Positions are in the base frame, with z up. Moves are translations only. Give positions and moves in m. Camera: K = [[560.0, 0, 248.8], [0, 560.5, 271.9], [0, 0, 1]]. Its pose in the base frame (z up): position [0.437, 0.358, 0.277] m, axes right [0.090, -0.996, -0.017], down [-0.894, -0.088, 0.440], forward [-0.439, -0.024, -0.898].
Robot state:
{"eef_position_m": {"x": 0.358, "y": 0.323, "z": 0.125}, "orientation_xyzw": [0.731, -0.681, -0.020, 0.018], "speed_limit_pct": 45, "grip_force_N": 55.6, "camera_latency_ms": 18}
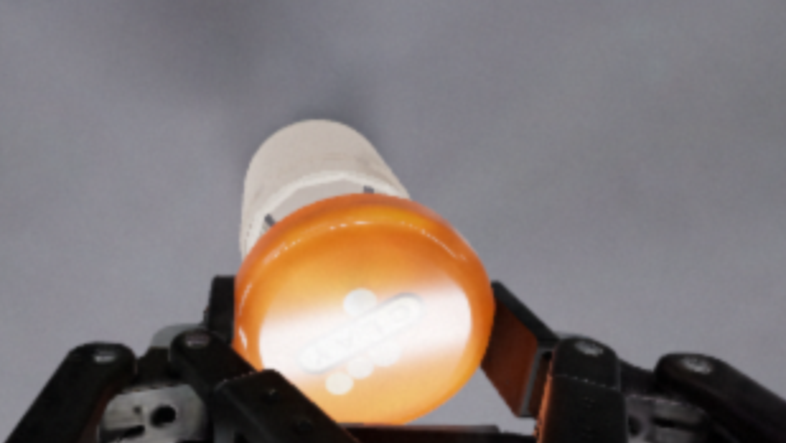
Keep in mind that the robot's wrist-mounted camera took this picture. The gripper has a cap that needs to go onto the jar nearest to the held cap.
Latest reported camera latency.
18 ms
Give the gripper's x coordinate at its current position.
0.358 m
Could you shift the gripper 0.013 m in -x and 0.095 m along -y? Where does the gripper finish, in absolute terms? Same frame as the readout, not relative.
{"x": 0.345, "y": 0.228, "z": 0.125}
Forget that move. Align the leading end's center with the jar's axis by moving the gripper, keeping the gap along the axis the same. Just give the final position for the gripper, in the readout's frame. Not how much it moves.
{"x": 0.353, "y": 0.323, "z": 0.125}
